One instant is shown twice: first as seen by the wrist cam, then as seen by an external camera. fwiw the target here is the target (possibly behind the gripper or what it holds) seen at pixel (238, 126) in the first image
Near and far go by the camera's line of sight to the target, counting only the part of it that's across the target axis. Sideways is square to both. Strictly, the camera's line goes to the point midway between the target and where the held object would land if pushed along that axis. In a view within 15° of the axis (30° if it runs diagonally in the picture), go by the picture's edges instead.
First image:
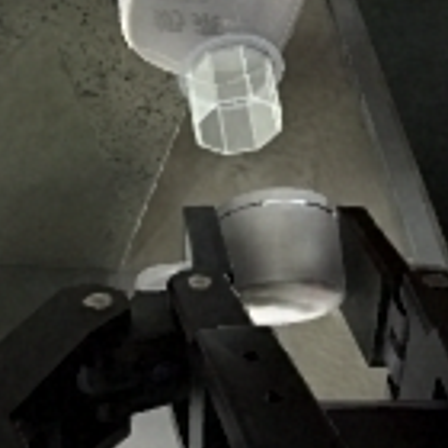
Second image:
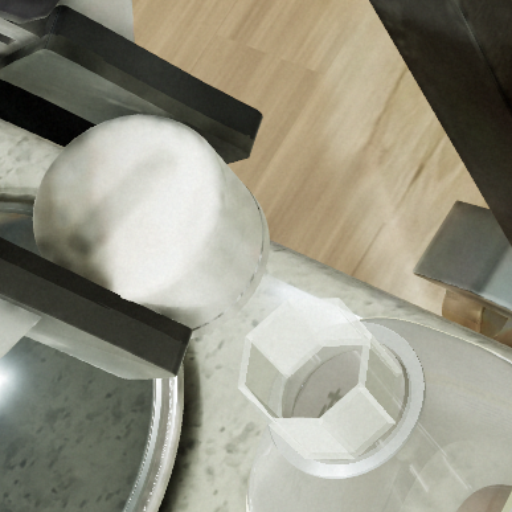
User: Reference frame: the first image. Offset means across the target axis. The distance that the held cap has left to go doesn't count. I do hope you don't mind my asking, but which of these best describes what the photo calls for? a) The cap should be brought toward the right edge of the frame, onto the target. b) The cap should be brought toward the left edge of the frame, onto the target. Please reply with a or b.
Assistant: b

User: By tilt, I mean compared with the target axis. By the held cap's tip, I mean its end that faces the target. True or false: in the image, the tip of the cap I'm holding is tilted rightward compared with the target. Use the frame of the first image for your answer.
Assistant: True

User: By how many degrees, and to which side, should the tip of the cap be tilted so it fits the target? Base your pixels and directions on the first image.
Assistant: 6° to the left

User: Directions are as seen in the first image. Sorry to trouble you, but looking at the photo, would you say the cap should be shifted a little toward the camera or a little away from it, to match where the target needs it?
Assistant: away

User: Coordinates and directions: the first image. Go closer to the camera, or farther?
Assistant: Farther.

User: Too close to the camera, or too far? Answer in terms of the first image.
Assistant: Too close.

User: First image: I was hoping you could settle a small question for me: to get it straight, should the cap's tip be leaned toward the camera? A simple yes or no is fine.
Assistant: No

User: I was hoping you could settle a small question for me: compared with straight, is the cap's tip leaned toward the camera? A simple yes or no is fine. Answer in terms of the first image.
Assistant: Yes

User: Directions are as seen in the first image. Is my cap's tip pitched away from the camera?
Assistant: No.
